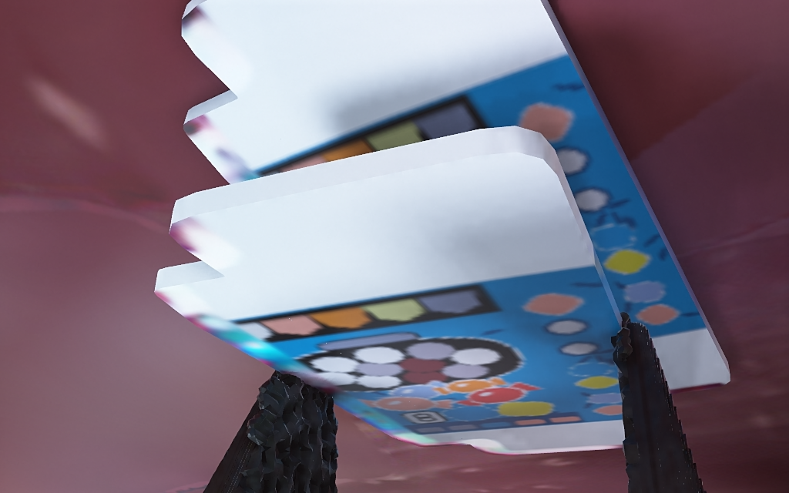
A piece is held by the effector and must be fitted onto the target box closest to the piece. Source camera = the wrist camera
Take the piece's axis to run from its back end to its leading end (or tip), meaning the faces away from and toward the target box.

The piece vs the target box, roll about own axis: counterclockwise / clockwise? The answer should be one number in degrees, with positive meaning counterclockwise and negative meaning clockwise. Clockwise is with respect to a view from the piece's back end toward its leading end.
-8.8
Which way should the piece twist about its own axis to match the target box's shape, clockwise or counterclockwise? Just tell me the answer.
Counterclockwise
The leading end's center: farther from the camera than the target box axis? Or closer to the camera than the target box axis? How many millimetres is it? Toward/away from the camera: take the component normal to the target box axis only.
Farther, 8 mm
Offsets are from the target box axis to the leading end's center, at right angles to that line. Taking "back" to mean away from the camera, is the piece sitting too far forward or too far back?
too far back
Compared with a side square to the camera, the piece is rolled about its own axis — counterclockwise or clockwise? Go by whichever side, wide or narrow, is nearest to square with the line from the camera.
Counterclockwise
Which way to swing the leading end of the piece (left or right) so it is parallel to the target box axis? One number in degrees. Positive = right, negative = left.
+3.2
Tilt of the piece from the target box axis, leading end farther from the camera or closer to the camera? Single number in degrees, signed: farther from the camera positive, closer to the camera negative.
-8.7
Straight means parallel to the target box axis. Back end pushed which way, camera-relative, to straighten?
Toward the camera.
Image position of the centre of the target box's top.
(488,258)
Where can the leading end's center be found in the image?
(461,361)
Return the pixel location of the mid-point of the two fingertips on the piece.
(455,353)
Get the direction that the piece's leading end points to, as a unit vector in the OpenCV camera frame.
[0.02, -0.90, 0.44]
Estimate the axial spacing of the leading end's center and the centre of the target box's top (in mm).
17 mm
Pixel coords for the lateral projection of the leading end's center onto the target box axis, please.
(486,340)
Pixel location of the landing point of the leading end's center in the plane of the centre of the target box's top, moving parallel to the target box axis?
(464,282)
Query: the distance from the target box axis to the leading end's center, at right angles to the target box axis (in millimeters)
9 mm
